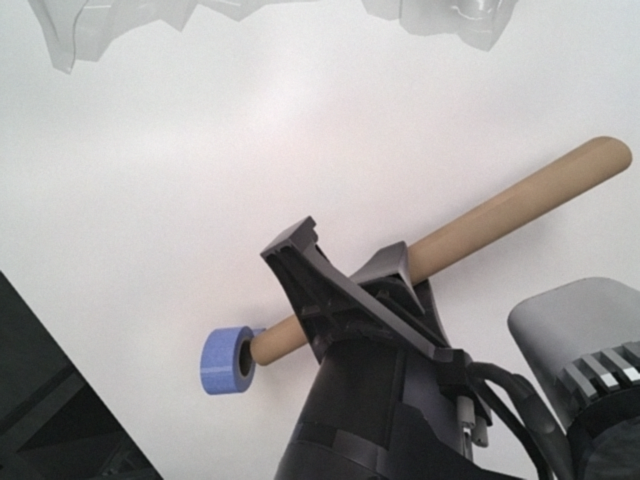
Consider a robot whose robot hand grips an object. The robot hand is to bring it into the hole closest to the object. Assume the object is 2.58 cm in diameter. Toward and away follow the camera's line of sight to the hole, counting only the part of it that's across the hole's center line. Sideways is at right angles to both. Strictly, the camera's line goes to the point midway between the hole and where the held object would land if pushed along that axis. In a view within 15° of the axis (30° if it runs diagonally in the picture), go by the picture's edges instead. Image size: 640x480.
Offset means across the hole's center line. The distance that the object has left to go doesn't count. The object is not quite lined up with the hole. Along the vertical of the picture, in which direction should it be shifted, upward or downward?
Downward

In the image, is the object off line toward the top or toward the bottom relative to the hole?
Toward the top

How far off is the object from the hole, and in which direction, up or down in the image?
3.3 mm up

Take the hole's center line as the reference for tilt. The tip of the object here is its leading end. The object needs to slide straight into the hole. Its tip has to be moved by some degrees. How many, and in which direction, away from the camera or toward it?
20 degrees, toward the camera.

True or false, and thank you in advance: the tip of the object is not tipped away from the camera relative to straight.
False

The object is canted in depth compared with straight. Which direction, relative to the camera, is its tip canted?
Away from the camera

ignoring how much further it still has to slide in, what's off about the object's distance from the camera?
it's too far

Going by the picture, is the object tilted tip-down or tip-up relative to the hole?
tip-down

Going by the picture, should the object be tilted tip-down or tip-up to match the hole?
tip-up

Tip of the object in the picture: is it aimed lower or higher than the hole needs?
lower
